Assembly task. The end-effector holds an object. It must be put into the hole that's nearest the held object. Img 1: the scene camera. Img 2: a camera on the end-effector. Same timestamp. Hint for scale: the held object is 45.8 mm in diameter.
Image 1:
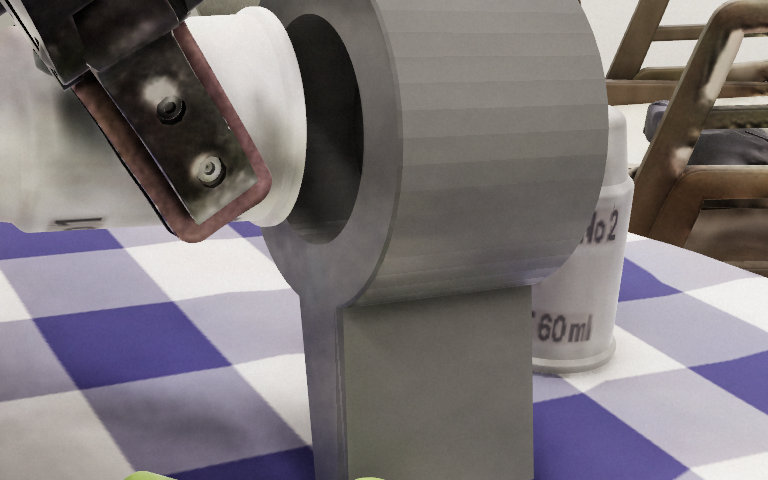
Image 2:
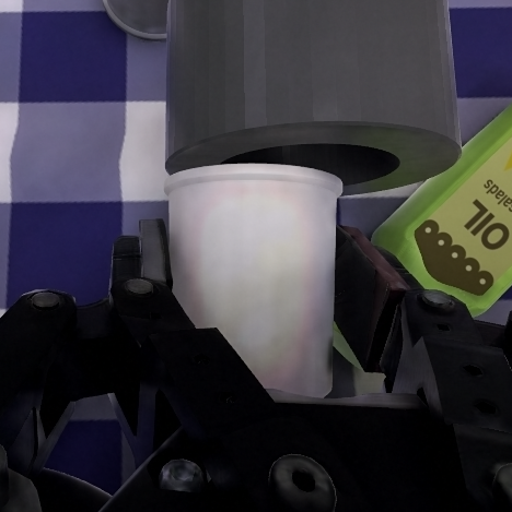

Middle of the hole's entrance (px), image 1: (309, 130)
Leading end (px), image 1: (263, 117)
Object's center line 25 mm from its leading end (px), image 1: (146, 123)
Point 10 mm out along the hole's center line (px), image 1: (263, 132)
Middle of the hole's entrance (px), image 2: (304, 169)
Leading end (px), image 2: (250, 184)
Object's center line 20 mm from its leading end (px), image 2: (250, 260)
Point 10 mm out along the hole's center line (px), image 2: (305, 206)
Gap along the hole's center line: 4 mm
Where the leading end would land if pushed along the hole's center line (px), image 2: (250, 169)
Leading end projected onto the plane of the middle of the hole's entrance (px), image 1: (281, 117)
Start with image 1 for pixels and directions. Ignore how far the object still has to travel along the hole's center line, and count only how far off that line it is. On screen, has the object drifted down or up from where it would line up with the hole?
Up
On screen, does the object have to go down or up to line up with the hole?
Down
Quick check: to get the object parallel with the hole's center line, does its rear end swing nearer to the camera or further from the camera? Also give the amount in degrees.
1 degree nearer
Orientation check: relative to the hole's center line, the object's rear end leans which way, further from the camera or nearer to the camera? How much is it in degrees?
1 degree further
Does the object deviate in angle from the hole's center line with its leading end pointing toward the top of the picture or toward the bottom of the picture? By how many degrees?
1 degree up
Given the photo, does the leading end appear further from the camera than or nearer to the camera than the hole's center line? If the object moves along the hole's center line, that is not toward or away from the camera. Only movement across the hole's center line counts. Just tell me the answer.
Further
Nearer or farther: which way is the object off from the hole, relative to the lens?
Farther
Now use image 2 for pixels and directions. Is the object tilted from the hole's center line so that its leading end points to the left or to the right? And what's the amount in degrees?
1 degree right
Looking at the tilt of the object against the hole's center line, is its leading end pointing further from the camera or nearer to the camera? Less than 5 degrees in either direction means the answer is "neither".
neither
